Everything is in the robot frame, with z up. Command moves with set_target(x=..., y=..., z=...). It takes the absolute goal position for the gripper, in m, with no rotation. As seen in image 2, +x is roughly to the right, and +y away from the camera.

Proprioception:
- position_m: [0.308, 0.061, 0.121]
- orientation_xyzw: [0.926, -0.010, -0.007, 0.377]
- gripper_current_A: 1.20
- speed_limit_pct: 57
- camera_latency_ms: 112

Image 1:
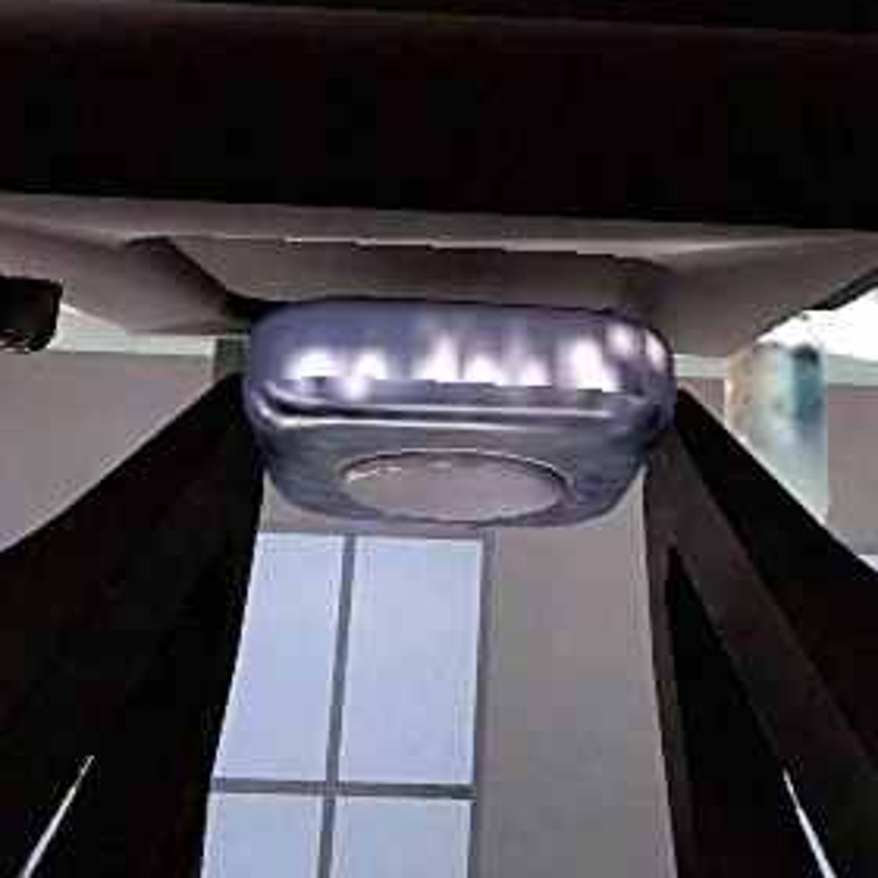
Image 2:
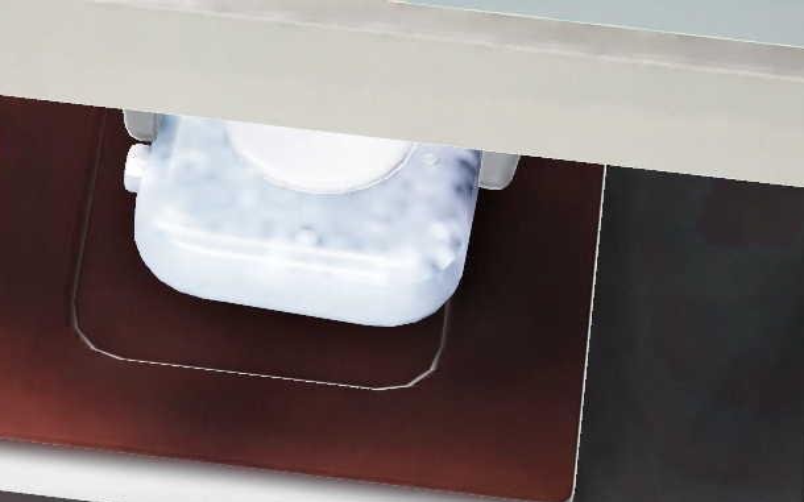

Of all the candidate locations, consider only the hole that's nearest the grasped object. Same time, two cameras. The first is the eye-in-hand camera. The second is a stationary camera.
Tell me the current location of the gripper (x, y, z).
[0.308, 0.061, 0.121]
